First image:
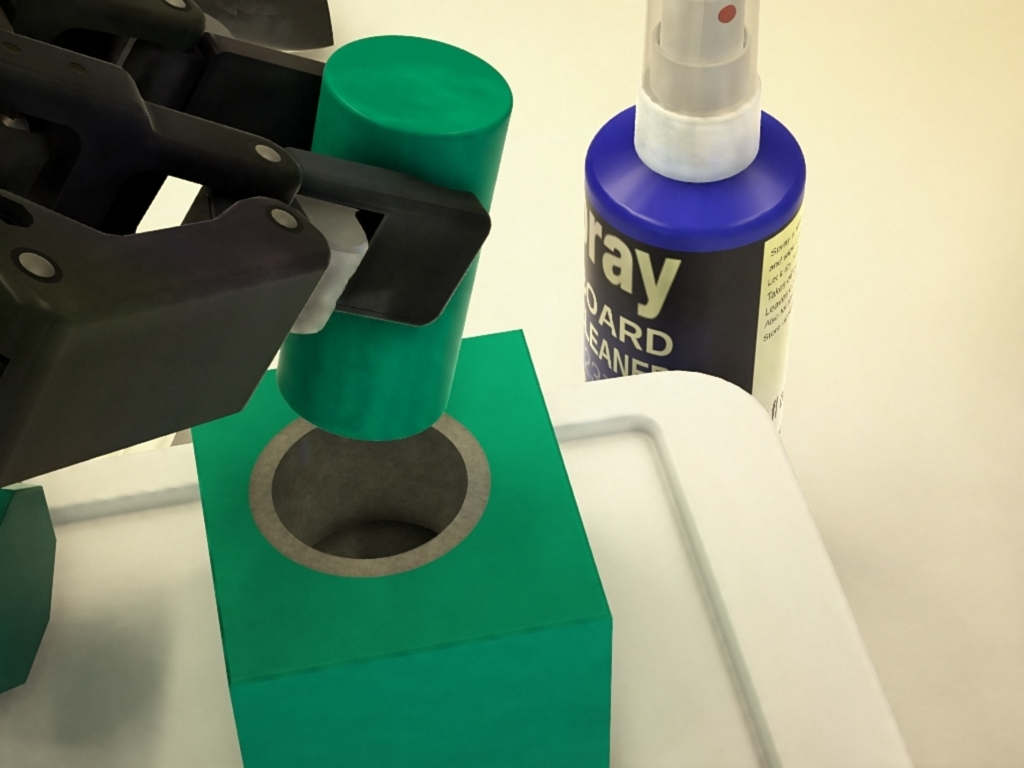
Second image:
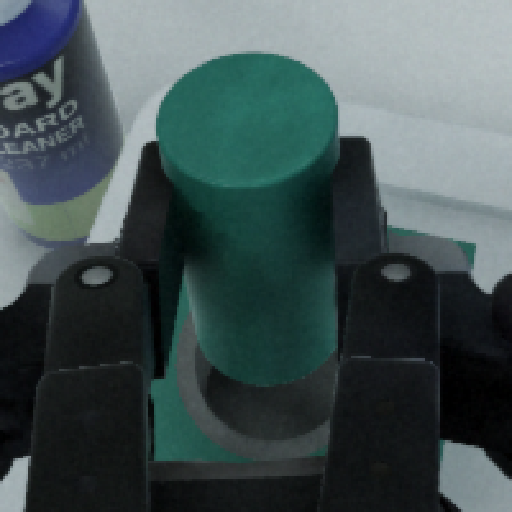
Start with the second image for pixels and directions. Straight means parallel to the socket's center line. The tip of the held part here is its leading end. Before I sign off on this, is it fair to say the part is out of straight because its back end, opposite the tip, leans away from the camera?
Yes
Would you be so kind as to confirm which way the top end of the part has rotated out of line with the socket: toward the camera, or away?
Away
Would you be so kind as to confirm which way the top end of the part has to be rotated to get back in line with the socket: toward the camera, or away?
Toward
